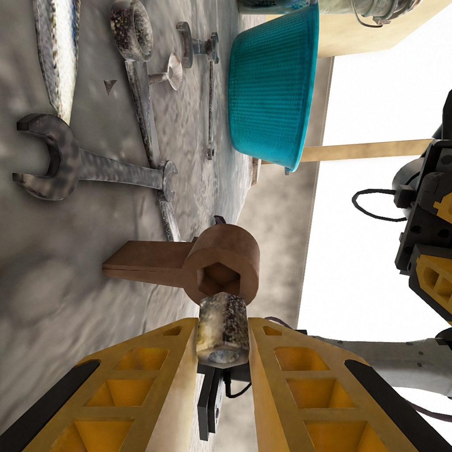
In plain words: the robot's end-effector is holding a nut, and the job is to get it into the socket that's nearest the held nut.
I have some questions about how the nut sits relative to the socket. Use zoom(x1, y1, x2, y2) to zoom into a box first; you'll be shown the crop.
zoom(150, 240, 300, 390)
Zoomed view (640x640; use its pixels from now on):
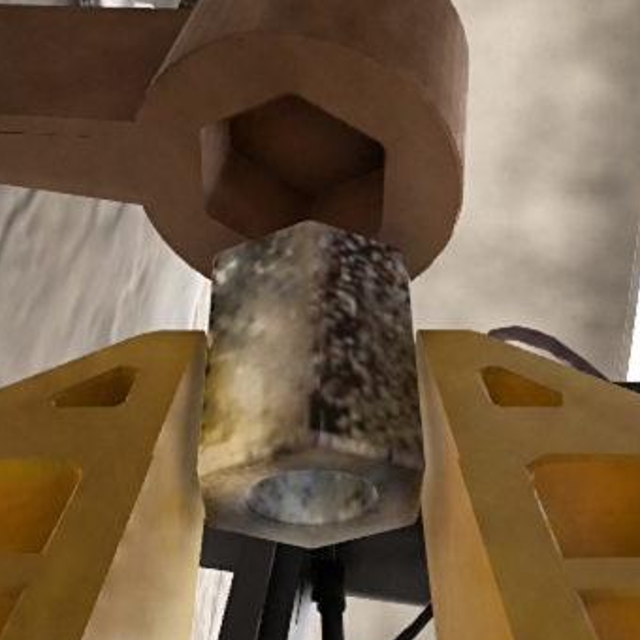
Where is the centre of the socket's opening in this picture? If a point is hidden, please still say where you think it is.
(291, 181)
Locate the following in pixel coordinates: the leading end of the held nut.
(310, 284)
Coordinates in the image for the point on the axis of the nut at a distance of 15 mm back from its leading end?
(311, 450)
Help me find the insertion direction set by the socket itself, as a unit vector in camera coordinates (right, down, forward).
[0.15, -0.40, 0.90]
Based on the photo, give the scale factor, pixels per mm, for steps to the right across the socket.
10.1
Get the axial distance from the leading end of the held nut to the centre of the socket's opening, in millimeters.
9.3 mm
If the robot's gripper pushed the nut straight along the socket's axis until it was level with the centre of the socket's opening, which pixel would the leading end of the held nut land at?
(325, 218)
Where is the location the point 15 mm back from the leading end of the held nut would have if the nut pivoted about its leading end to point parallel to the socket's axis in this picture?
(279, 418)
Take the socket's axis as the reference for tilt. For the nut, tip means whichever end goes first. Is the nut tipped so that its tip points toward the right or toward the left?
Its tip points toward the left.
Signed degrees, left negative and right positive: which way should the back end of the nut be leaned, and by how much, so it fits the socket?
-12.2°
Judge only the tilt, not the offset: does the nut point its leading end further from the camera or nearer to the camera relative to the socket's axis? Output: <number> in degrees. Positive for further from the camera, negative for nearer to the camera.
-13.4
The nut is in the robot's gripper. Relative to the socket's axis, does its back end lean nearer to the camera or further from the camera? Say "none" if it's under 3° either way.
Further
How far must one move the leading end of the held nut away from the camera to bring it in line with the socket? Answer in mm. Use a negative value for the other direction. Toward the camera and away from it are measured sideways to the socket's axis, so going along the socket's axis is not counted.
-3.4
